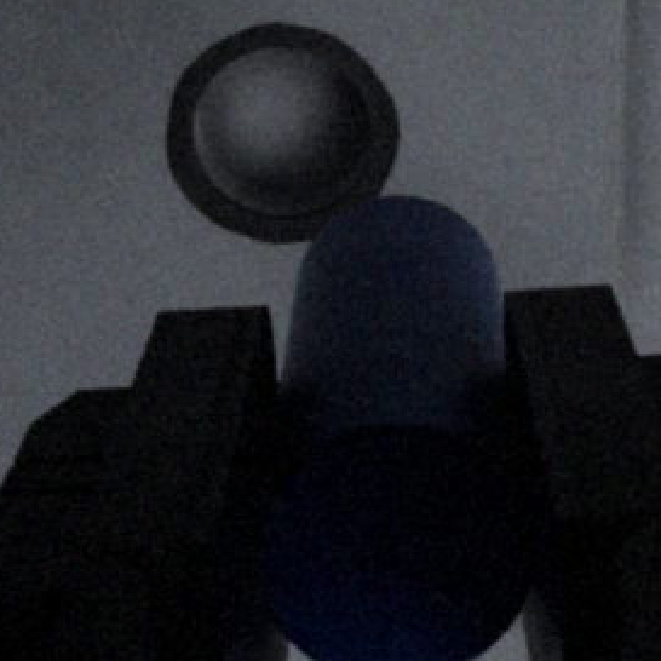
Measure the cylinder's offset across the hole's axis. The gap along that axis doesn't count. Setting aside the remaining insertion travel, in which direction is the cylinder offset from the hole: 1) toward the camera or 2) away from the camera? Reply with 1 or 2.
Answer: 2
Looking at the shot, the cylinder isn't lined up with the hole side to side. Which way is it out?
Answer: Right
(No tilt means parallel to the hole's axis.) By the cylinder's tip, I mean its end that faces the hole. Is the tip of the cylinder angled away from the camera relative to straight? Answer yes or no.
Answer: yes
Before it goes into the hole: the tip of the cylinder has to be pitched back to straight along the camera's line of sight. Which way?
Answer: Toward the lens
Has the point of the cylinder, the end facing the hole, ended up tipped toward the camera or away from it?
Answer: Away from it
